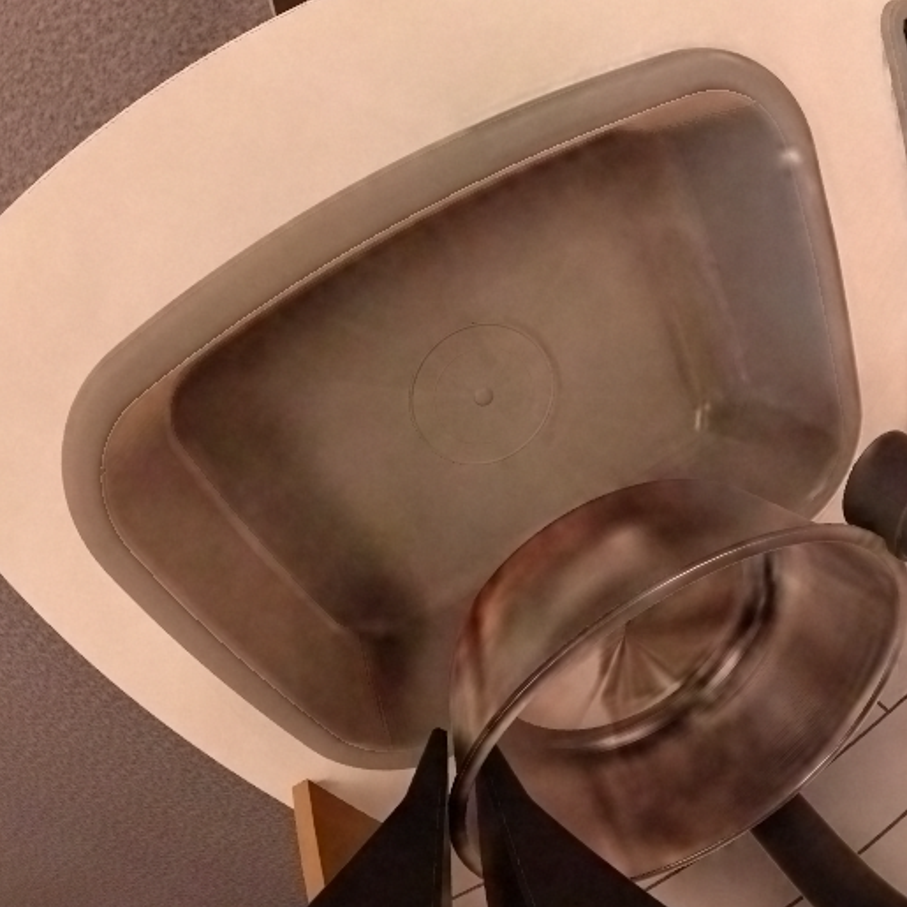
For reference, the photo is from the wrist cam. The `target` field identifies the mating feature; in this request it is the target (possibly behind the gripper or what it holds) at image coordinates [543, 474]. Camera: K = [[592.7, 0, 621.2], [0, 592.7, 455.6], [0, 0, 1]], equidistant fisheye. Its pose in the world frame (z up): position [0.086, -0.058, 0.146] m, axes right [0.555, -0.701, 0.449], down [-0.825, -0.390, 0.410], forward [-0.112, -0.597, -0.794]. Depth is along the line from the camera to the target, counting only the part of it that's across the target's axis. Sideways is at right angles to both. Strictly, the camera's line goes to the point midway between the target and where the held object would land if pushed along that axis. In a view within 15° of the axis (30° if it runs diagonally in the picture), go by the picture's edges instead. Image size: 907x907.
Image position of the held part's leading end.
(623, 631)
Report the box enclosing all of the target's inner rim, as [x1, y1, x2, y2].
[52, 67, 853, 779]
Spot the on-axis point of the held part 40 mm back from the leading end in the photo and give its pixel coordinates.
(700, 734)
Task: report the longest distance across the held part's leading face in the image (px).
324 px
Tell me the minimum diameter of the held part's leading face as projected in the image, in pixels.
215 px
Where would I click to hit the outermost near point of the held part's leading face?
(542, 528)
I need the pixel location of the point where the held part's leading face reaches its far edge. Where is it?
(679, 697)
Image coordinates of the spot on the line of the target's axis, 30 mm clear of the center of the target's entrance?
(586, 527)
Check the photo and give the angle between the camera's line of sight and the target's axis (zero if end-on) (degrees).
34 deg
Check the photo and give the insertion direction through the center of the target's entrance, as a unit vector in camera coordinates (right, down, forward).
[-0.45, -0.41, 0.79]
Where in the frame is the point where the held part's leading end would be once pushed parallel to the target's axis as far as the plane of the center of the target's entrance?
(574, 563)
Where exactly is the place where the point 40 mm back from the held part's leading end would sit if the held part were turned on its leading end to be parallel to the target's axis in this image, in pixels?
(701, 734)
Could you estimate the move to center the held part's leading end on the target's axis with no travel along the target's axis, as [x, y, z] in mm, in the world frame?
[22.0, 27.5, 0.0]
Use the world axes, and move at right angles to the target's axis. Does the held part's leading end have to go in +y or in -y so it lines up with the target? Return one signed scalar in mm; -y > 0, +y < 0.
-28
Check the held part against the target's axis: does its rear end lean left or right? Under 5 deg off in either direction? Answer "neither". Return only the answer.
neither
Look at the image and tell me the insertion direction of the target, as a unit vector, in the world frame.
[0.00, 0.00, -1.00]
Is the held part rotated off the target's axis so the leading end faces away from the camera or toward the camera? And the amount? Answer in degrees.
0 deg
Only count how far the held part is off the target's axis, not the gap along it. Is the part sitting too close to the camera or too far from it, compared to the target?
Too far
